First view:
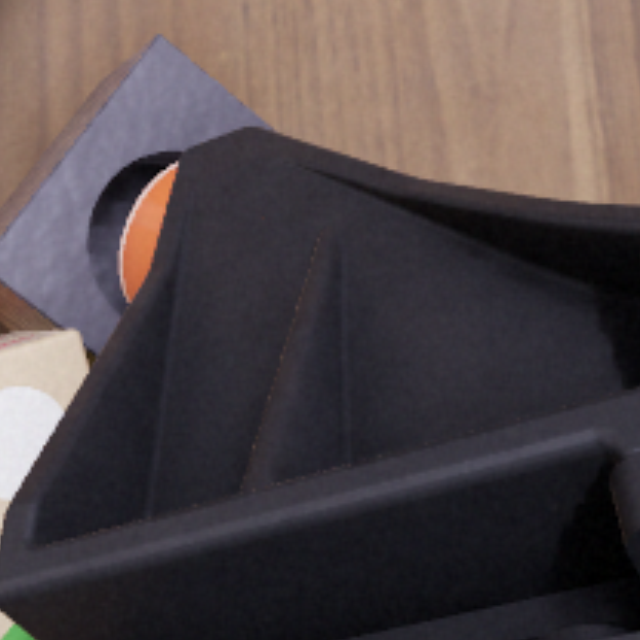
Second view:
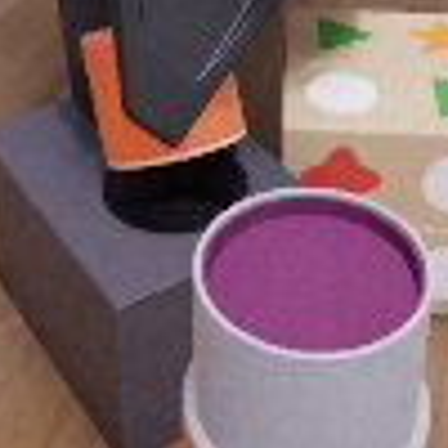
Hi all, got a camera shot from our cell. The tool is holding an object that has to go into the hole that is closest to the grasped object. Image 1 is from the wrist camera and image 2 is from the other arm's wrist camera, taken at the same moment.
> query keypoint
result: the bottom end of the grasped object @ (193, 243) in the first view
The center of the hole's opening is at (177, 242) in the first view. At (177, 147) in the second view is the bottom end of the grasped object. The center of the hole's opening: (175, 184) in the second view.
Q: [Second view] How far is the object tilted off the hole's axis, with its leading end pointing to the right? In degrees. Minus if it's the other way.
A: 11
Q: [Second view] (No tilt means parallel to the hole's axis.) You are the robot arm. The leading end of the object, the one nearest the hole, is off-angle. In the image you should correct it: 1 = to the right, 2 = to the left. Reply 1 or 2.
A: 2
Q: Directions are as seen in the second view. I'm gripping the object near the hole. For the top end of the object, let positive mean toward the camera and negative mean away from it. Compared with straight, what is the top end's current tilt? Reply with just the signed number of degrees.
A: -27
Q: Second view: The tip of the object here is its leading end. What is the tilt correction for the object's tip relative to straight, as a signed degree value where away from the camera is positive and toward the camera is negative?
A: +27°
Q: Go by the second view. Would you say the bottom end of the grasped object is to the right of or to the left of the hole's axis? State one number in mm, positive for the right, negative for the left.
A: 0.4
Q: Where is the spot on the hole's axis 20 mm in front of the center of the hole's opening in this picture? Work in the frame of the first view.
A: (220, 231)
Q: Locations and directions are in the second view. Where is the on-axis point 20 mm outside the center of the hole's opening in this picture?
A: (174, 99)
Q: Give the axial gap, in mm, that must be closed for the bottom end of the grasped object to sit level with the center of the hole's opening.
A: 8.3 mm
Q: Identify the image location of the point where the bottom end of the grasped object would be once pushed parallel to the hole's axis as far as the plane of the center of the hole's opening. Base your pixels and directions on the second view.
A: (178, 182)
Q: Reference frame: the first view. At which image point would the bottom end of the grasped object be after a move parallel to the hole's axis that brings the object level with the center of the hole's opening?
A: (176, 247)
